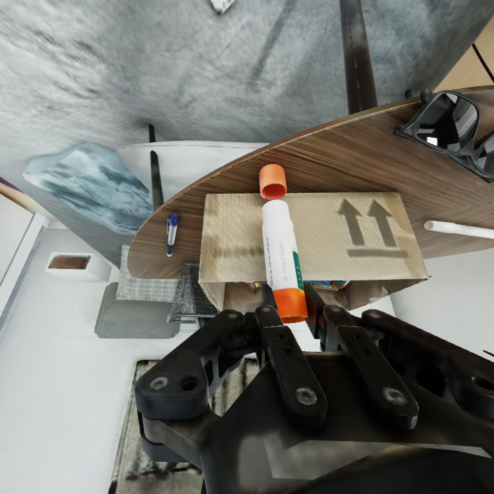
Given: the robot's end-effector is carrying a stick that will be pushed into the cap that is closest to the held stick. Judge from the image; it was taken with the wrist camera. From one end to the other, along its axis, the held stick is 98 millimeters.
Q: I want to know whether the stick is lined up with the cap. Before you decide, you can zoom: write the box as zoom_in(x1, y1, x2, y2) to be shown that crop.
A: zoom_in(170, 140, 350, 320)
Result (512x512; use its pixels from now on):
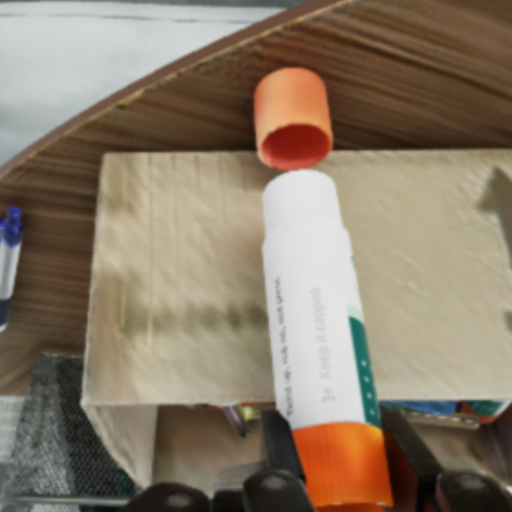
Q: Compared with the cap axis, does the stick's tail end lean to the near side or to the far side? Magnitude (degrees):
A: Near side, 3.8°
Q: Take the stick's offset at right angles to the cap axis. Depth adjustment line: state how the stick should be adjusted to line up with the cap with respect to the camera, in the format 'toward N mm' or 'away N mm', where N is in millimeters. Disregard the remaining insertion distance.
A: away 7.4 mm
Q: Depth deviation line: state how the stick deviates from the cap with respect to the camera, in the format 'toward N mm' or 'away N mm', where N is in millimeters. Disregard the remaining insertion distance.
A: toward 7.4 mm
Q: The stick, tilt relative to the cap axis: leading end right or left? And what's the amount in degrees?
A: Left, 1.4°
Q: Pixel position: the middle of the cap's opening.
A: (294, 147)
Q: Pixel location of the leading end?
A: (298, 194)
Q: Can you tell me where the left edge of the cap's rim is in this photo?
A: (260, 152)
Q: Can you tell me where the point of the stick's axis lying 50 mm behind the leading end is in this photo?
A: (317, 334)
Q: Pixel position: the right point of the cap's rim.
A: (329, 143)
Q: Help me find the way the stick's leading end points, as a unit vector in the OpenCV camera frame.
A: [-0.04, -0.87, 0.49]
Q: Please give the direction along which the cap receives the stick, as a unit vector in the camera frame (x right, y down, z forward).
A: [-0.03, -0.90, 0.43]
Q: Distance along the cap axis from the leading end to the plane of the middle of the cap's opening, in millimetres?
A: 24.7 mm
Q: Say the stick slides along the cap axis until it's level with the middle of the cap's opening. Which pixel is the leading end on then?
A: (292, 133)
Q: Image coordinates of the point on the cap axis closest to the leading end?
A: (300, 207)
